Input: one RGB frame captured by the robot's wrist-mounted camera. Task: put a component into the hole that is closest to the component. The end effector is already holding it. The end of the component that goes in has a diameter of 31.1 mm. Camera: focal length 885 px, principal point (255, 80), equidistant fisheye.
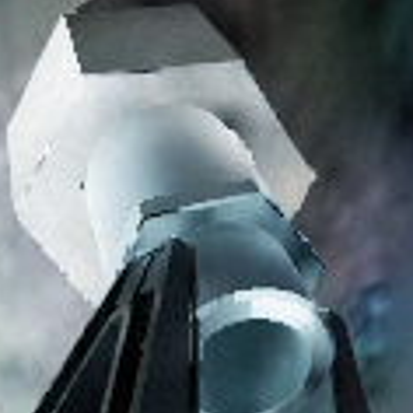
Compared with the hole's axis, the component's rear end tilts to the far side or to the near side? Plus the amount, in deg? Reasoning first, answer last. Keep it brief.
If it were straight, the component would be seen about 28° from end-on
It's seen about 28° from end-on
Its rear end leans 28 - 28 = 0°
So: 0°
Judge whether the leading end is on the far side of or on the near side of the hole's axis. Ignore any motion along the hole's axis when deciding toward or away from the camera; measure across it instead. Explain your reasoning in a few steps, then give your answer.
Leading end at (165, 178), hole at (170, 197)
Gap along the axis ≈ 1.1 mm
Pushed straight in, it lands at (164, 176)
Its miss has a component of 21.4 px to the near side
Scale that way ≈ 4.51 px/mm
Offset = 21.4 / 4.51 = 4.7 mm
So: Near side
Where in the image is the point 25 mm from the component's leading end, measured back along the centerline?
(192, 241)
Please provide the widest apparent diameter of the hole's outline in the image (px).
181 px
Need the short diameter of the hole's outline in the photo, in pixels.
159 px
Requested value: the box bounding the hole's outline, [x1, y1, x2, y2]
[79, 111, 257, 275]
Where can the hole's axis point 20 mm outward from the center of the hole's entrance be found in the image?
(192, 246)
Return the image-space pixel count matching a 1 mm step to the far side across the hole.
4.5
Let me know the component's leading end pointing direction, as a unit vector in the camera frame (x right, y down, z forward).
[-0.27, -0.33, 0.90]
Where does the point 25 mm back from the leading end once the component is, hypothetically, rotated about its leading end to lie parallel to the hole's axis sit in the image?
(194, 240)
